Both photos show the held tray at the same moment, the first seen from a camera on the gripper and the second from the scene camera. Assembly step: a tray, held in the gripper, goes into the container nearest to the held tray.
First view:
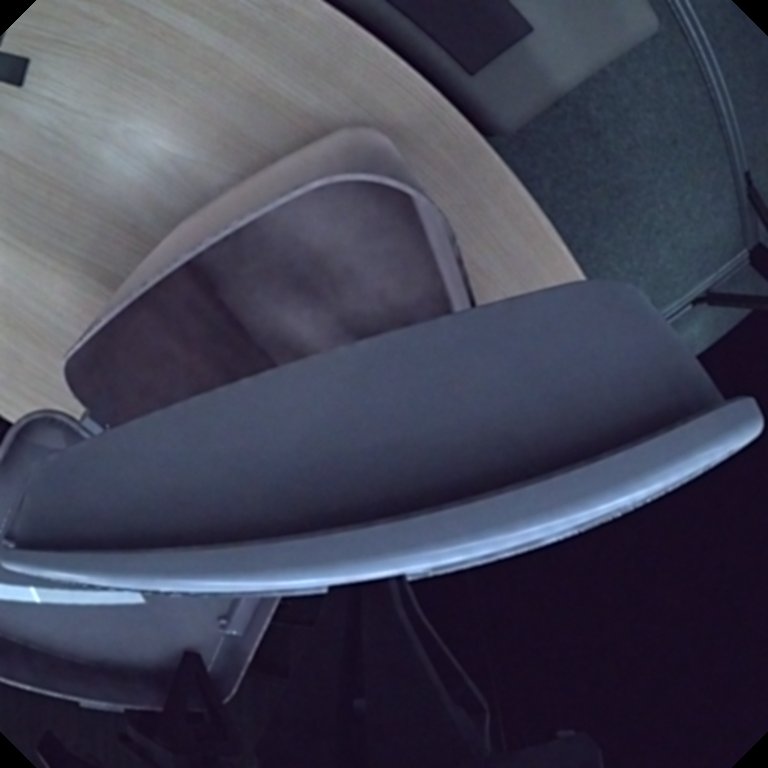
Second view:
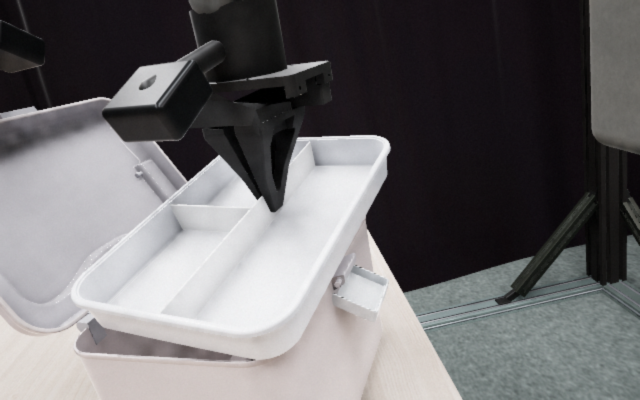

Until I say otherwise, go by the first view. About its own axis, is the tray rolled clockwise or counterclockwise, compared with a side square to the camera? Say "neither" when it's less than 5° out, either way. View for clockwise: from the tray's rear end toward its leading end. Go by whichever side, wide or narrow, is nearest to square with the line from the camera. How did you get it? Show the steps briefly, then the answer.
Across its leading end, its midline runs from (228, 538) to (560, 462)
Square to the camera, that would run from (207, 532) to (548, 475)
So it's rolled about 14° counterclockwise
=> counterclockwise
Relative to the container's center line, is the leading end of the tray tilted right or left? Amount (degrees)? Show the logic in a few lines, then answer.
Leading end at (379, 513)
20 mm back along its center line: (388, 562)
If it were straight, that would be at (382, 562)
The difference has a component of 6.9 px right
At about 2.68 px/mm, that's 6.9 / 2.68 = 2.6 mm
Its rear end leans asin(2.6 / 20) = 7° that way, so its leading end points left
=> 7° left
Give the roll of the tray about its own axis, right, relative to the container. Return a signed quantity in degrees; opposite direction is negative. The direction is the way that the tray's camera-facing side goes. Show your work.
Across its leading end, its midline runs from (228, 538) to (560, 462)
Matched to the container, that would run from (239, 540) to (563, 456)
So it's rolled about 6° right
=> 6
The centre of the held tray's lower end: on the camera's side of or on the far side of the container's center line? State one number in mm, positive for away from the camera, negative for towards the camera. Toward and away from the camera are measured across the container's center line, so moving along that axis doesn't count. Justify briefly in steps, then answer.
The first view: leading end at (379, 513), container at (329, 470)
The second view: leading end at (259, 235), container at (242, 265)
Let g be the gap along the axis, d the offset away from the first view's camera, and s the offset to the right in the first view
s ≈ 20.6 mm
In the first view it looks 16.7 mm out along the axis: 0.88 g + 0.47 d - 0.03 s = 16.7
In the second view it looks 18.1 mm across the axis (right is positive): -0.87 d + 0.49 s = 18.1
Solving: g = 24.6 mm, d = -9.2 mm
=> -9.2
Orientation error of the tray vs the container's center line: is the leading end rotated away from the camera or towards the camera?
towards
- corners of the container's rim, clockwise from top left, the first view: (48, 375), (414, 144), (519, 507), (312, 547)
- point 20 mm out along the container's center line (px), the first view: (328, 511)
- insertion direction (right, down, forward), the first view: [-0.05, -0.74, 0.67]
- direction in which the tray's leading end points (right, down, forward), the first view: [-0.17, -0.83, 0.53]
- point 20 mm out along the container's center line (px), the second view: (235, 242)
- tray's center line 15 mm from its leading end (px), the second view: (254, 219)
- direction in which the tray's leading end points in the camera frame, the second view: [0.22, 0.84, 0.49]
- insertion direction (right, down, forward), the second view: [0.20, 0.93, 0.31]
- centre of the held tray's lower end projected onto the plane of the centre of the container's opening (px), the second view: (267, 265)
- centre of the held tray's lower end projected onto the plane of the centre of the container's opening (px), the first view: (377, 460)
